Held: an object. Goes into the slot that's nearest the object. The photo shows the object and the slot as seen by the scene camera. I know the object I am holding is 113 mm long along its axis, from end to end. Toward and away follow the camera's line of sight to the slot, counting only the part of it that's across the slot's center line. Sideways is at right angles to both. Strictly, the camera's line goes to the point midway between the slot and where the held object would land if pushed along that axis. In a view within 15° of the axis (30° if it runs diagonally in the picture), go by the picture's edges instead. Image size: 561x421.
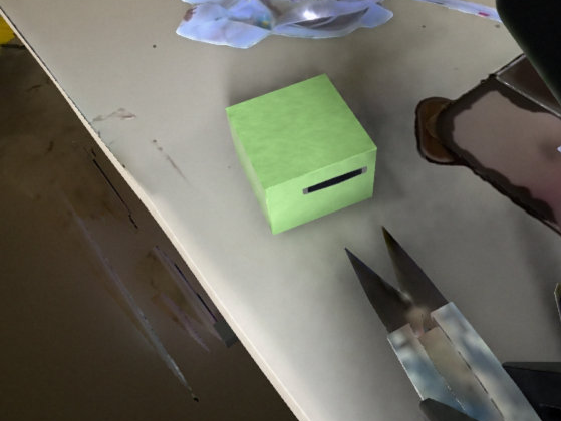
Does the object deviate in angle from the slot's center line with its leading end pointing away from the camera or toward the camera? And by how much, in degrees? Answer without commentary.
8° away
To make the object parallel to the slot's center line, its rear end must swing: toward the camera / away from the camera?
away
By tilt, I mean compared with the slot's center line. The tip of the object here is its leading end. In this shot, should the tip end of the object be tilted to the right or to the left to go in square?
It should be tilted to the right.
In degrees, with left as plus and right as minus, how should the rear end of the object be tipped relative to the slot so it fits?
+3°
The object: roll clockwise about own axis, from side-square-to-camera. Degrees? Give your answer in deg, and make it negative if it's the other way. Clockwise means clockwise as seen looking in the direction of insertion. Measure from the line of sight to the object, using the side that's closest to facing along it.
6
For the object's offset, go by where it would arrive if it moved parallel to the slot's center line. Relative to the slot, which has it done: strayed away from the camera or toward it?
away
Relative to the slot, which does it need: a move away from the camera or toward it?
toward
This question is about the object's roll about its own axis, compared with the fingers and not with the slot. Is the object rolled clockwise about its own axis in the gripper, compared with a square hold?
no
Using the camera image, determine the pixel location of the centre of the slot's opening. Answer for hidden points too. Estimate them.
(335, 181)
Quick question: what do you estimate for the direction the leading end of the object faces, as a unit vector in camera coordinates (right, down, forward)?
[-0.33, -0.63, 0.70]
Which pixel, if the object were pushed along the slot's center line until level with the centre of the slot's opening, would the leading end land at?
(335, 189)
